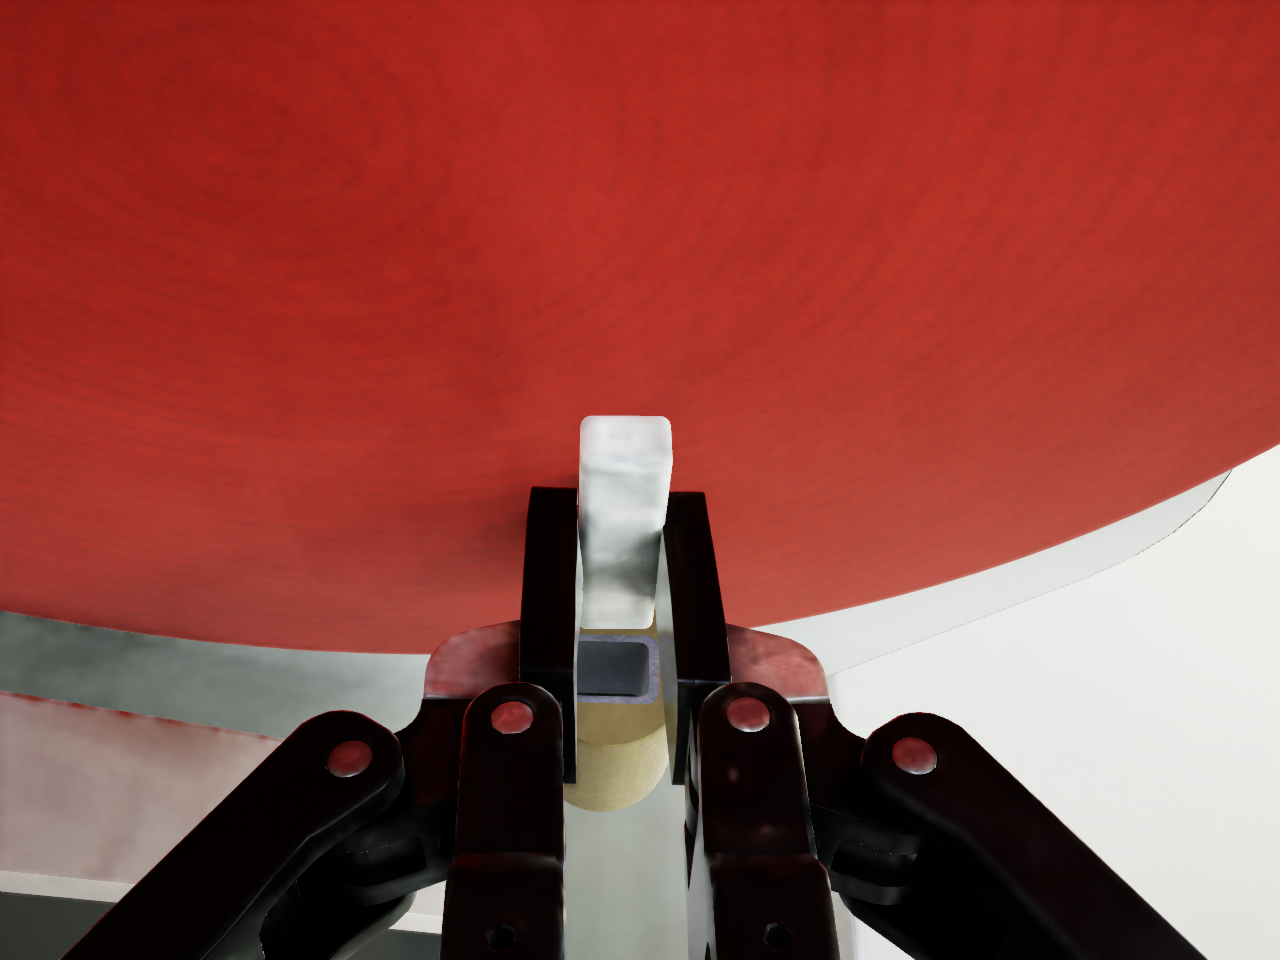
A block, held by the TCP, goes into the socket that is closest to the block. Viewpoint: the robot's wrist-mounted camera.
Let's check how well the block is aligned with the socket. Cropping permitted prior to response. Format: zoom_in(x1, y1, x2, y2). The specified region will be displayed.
zoom_in(460, 390, 760, 690)
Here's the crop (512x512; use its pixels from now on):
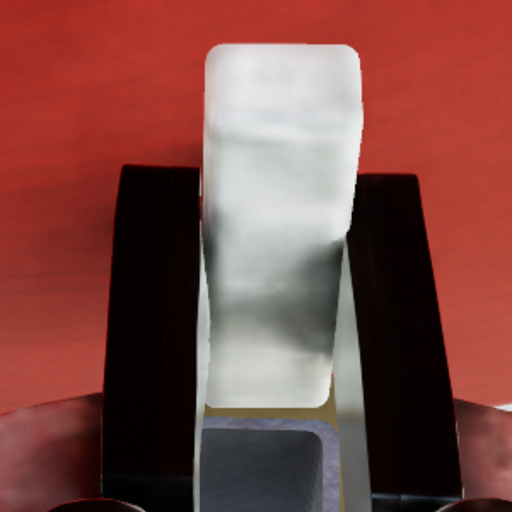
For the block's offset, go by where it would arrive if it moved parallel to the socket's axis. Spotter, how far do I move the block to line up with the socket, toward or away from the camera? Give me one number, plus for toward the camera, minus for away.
+3 mm
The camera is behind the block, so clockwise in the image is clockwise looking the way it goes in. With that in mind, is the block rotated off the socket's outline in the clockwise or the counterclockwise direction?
It's rotated off in the counterclockwise direction.
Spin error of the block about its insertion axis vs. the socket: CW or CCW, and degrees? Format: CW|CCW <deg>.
CCW 1.8
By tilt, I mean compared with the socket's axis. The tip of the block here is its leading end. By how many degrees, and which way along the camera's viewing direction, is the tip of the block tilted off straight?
4.6° toward the camera
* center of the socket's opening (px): [256, 475]
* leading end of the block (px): [264, 373]
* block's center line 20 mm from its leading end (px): [271, 265]
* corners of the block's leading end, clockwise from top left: [200, 334], [325, 334], [328, 413], [200, 413]
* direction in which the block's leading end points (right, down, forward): [-0.05, 0.55, 0.83]
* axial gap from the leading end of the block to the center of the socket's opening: 19 mm
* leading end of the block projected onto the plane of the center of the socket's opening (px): [256, 445]
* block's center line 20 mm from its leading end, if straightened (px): [273, 282]
